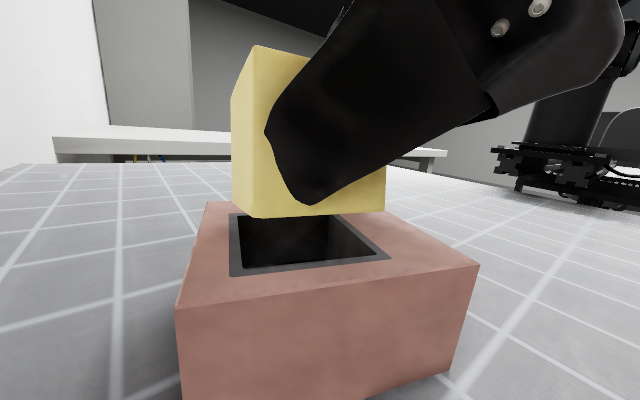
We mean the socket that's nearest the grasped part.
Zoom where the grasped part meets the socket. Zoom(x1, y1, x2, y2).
zoom(180, 60, 490, 370)
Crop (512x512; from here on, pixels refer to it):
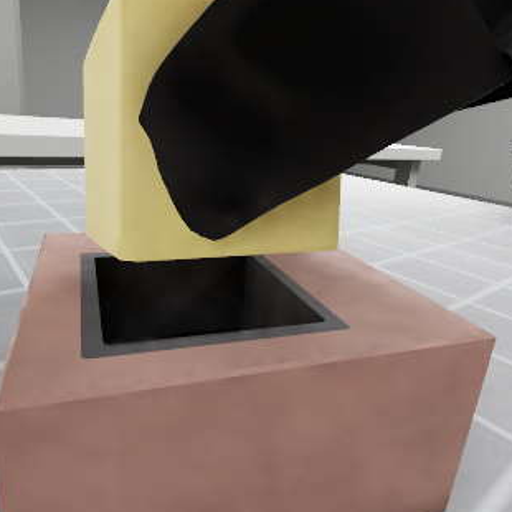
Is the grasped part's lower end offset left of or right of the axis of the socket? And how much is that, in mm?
Right, 0.1 mm
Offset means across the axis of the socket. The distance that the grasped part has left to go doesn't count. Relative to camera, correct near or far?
Far
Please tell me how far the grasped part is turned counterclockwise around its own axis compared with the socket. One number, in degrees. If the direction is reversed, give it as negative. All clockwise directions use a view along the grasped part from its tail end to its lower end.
6
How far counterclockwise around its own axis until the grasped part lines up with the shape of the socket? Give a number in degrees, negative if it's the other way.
-6
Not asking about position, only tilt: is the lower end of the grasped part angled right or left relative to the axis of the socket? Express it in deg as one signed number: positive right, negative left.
3
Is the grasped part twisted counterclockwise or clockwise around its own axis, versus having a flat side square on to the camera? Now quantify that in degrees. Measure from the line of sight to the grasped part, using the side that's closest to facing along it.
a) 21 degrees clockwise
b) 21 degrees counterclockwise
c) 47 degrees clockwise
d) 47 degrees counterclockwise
b
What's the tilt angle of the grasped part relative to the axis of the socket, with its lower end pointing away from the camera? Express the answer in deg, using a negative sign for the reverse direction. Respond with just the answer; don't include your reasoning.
-11
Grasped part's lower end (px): (198, 243)
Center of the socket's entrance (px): (195, 285)
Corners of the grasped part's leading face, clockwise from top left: (85, 236), (240, 232), (339, 250), (117, 264)
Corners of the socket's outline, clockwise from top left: (94, 256), (248, 251), (326, 321), (99, 346)
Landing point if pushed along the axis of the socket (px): (196, 288)
